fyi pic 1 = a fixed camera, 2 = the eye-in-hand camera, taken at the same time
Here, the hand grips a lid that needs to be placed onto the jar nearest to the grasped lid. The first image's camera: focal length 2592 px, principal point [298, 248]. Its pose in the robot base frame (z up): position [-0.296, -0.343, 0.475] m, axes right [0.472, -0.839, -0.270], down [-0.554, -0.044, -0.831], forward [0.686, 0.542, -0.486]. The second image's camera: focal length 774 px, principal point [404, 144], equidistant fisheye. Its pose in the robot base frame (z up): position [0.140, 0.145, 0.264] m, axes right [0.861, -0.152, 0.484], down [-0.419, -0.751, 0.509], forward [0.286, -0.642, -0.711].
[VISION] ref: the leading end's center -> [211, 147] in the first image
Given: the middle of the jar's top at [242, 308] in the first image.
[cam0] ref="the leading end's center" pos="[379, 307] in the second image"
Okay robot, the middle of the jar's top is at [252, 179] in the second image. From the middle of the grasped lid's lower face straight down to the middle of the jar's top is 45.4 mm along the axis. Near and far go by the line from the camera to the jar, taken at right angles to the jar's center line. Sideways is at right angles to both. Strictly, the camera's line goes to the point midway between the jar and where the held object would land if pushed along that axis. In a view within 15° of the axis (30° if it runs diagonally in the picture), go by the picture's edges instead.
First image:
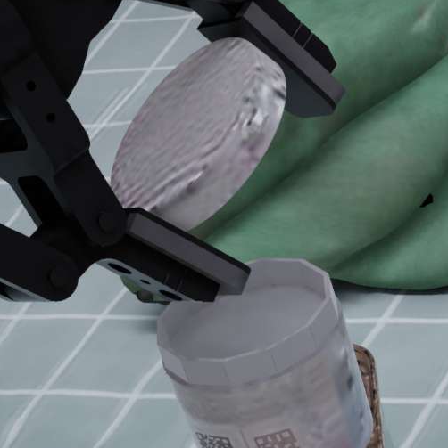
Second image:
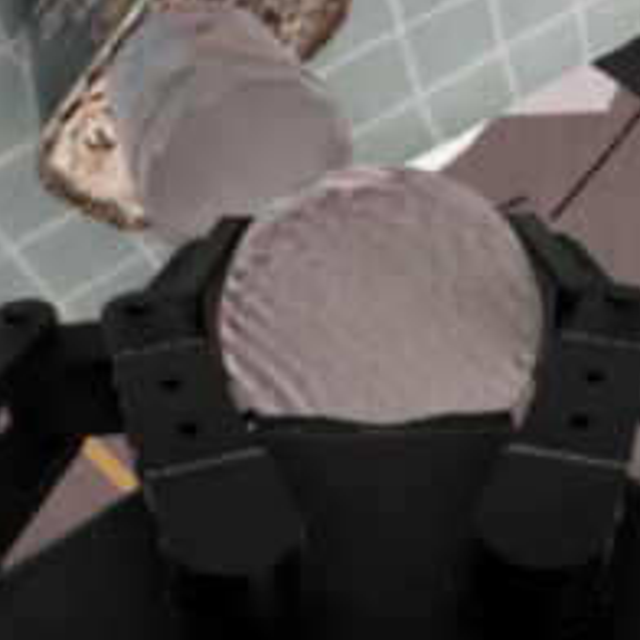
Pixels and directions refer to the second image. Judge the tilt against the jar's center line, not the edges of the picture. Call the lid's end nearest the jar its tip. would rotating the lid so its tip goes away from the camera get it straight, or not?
no
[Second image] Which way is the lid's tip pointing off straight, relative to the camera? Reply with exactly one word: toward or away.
away
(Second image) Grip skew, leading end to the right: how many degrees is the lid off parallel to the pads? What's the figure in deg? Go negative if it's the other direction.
0
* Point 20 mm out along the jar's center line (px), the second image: [287, 234]
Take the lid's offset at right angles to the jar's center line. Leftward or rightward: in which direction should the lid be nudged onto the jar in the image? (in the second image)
Leftward
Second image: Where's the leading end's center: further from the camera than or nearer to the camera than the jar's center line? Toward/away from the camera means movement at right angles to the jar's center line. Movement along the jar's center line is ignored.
Further
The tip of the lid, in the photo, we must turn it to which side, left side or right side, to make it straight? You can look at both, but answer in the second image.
left
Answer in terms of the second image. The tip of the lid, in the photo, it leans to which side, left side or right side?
right
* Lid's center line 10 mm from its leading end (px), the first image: [183, 126]
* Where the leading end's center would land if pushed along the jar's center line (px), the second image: [283, 170]
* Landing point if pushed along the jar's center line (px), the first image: [260, 293]
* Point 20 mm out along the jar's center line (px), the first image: [221, 245]
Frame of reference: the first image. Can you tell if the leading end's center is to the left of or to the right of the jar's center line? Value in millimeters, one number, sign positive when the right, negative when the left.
5.8
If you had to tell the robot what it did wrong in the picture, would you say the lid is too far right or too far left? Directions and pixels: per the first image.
I'd say it's too far right.
